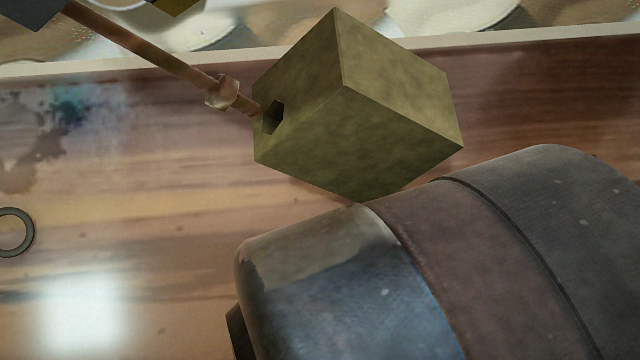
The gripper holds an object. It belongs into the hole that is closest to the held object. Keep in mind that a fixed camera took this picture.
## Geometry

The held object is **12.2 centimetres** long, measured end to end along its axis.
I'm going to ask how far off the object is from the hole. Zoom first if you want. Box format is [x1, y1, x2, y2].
[140, 20, 320, 200]
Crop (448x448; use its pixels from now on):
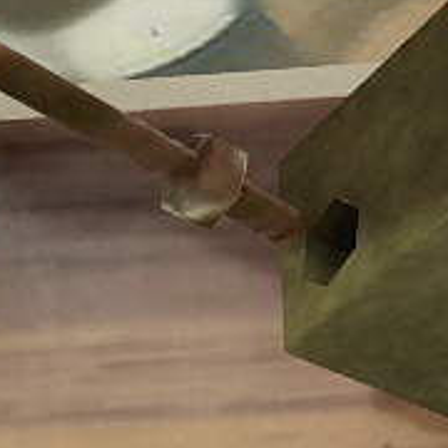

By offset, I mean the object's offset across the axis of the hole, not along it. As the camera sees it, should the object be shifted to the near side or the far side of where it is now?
the near side

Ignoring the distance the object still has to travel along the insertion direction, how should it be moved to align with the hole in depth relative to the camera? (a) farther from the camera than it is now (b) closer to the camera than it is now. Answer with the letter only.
b

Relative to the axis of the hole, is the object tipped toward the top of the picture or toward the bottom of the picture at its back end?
up

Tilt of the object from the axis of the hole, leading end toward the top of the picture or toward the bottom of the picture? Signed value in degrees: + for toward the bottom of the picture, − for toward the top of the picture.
5

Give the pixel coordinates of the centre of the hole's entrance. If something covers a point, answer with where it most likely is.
x=330, y=241

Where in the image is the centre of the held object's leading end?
x=290, y=229

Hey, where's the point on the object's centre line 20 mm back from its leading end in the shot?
x=147, y=149

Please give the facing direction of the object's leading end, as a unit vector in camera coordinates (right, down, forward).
[0.73, 0.38, 0.57]

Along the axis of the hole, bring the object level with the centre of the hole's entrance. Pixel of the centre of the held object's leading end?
x=305, y=235
